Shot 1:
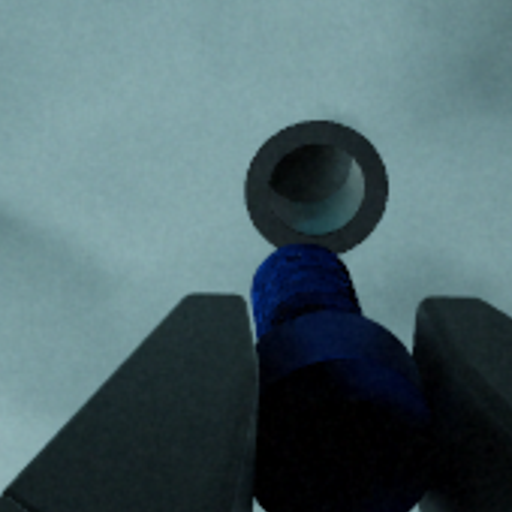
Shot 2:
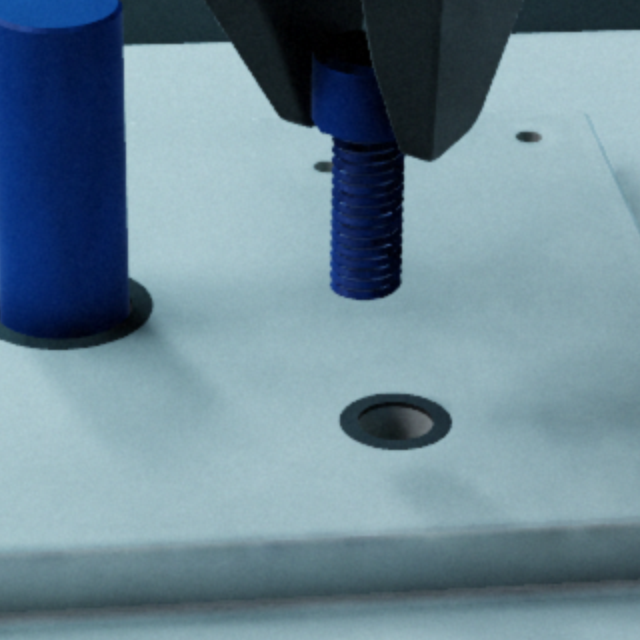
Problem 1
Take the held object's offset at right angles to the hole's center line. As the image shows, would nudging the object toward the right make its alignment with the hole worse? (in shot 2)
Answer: No

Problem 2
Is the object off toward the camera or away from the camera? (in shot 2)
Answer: toward the camera

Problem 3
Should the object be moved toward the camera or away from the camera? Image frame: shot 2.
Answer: away from the camera
